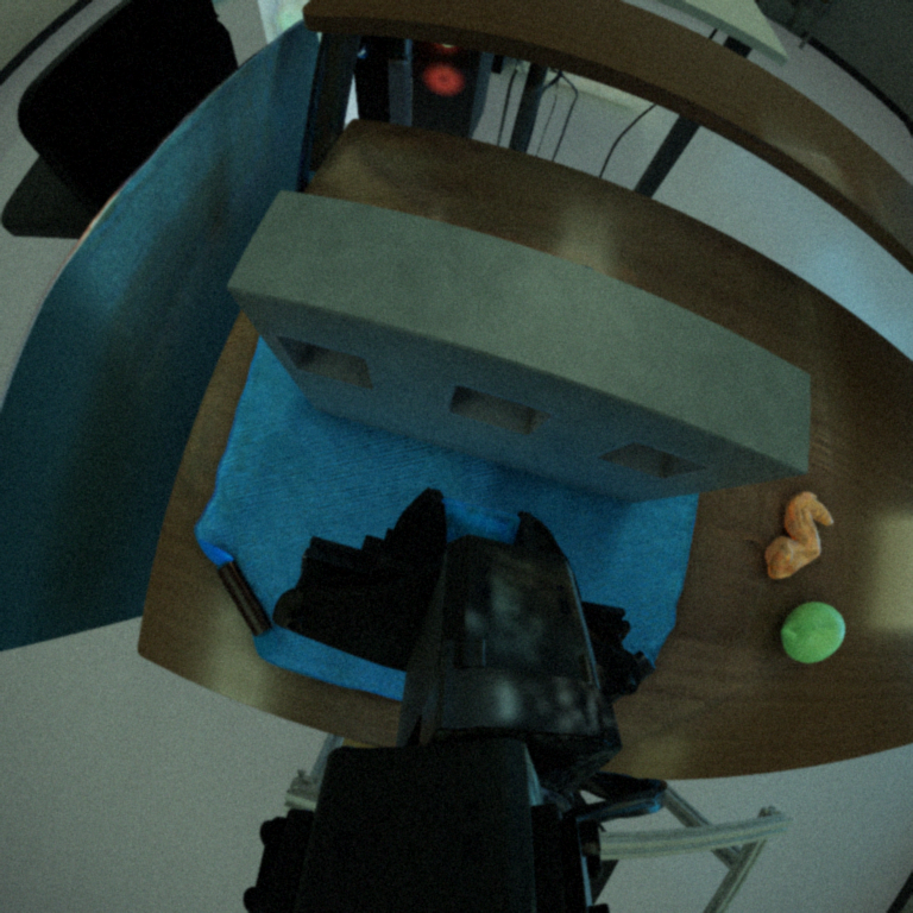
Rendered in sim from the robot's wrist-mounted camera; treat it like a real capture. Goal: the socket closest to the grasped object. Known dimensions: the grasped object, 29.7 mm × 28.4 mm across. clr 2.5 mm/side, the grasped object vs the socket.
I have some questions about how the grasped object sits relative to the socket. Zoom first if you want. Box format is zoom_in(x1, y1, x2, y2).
zoom_in(410, 340, 620, 550)
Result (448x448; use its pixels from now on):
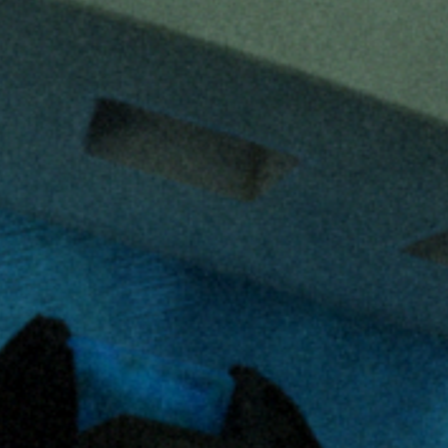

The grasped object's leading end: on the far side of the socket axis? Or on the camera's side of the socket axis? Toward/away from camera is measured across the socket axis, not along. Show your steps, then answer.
Leading end at [140, 350], socket at [182, 155]
Gap along the axis ≈ 33.1 mm
Pushed straight in, it lands at [188, 170]
Its miss has a component of 12.8 px away from the camera
Scale that way ≈ 1.66 px/mm
Offset = 12.8 / 1.66 = 7.7 mm
Final answer: far side

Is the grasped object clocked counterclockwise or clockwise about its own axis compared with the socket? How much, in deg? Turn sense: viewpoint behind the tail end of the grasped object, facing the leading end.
3° clockwise

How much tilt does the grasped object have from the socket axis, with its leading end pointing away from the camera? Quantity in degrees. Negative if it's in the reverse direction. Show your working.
If it were straight, the grasped object would be seen about 85° from end-on
It's seen about 91° from end-on
Its tail end leans 91 - 85 = 6° away from the camera, so its leading end points towards the camera
Final answer: -6

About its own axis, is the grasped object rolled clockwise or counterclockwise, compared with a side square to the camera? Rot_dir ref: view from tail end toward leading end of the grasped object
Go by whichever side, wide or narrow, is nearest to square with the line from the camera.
clockwise

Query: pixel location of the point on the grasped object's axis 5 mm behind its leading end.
[132, 378]

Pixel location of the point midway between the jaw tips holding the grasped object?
[129, 389]

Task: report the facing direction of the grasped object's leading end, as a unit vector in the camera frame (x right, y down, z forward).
[0.26, -0.96, 0.08]

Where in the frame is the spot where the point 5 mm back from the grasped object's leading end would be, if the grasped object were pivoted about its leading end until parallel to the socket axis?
[132, 378]
